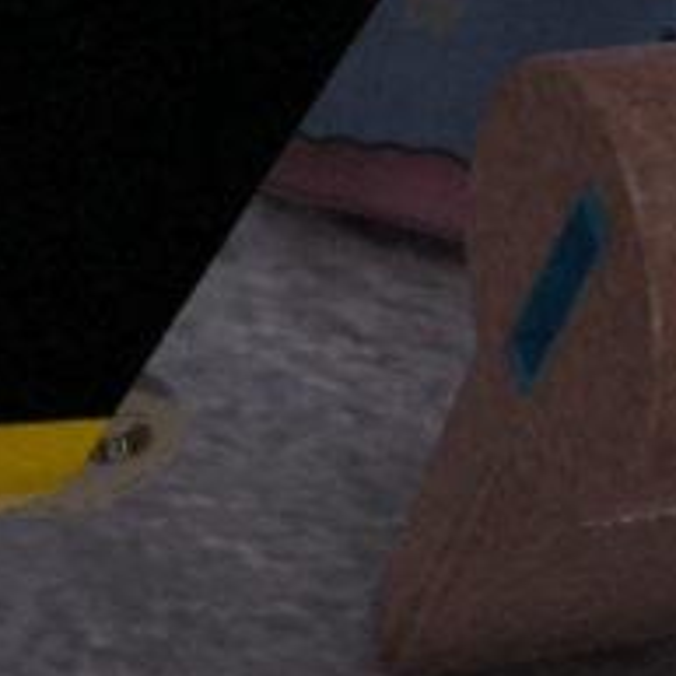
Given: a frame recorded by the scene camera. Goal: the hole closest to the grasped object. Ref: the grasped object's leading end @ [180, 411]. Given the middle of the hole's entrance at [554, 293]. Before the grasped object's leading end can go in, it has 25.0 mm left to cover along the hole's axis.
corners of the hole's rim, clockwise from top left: [580, 197], [599, 250], [530, 383], [512, 333]
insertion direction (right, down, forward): [0.90, -0.15, 0.41]
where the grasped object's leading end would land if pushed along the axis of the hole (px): [541, 362]
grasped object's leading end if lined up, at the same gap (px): [188, 339]
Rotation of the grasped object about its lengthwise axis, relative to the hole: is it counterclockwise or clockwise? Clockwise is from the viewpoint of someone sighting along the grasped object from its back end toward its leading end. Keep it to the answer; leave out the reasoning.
counterclockwise
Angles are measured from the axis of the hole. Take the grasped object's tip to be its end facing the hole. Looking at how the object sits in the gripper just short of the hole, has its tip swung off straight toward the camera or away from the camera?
Its tip has swung 13° toward the camera.
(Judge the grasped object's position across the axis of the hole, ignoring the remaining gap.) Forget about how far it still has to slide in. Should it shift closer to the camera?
Yes
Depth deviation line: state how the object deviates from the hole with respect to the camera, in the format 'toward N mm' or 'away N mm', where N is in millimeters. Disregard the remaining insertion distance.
away 4 mm
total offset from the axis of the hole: 0.6 cm
